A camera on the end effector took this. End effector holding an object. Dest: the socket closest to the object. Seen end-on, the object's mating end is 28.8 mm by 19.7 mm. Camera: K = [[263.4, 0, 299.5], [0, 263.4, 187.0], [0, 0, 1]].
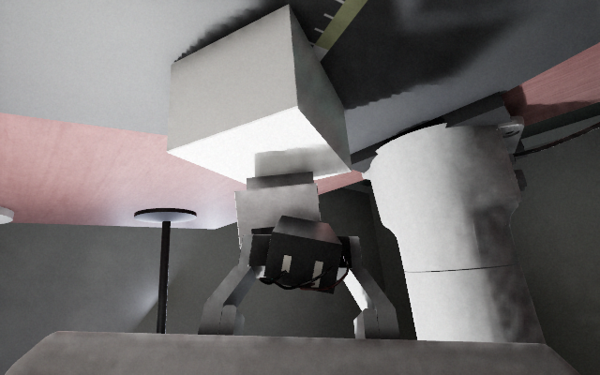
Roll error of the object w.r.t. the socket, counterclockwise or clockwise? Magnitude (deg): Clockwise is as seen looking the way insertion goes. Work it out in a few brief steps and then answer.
Across its leading end, its midline runs from (279,230) to (325,239)
Matched to the socket, that would run from (278,237) to (326,232)
So it's rolled about 16° clockwise
Answer: clockwise, 16°
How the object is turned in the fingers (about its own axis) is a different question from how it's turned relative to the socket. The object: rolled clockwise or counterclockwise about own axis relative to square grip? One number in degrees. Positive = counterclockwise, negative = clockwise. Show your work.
Across its leading end, its midline runs from (279,230) to (325,239)
Square in the fingers, that would run from (278,234) to (326,235)
So it's rolled about 9° clockwise
Answer: -9
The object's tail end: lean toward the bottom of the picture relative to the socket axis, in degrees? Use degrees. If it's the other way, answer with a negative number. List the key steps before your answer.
Leading end at (302,234)
50 mm back along its center line: (302,258)
If it were straight, that would be at (302,255)
The difference has a component of 2.2 px toward the bottom of the picture
At about 2.4 px/mm, that's 2.2 / 2.4 = 0.9 mm
Its tail end leans asin(0.9 / 50) = 1° that way, so its leading end points toward the top of the picture
Answer: 1
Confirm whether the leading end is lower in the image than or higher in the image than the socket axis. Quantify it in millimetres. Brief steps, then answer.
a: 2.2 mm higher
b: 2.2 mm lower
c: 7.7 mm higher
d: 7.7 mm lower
Leading end at (302,234), socket at (279,245)
Gap along the axis ≈ 5.1 mm
Pushed straight in, it lands at (302,233)
Its miss has a component of 12.3 px toward the top of the picture
Scale that way ≈ 1.6 px/mm
Offset = 12.3 / 1.6 = 7.7 mm
Answer: c
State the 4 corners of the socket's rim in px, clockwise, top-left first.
(251,229), (304,223), (308,262), (255,267)
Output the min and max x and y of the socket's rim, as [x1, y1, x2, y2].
[251, 223, 308, 267]
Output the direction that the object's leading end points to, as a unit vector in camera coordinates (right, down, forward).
[0.01, -0.02, 1.00]
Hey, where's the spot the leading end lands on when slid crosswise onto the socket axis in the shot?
(278,247)
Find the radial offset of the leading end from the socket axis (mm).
16.2 mm
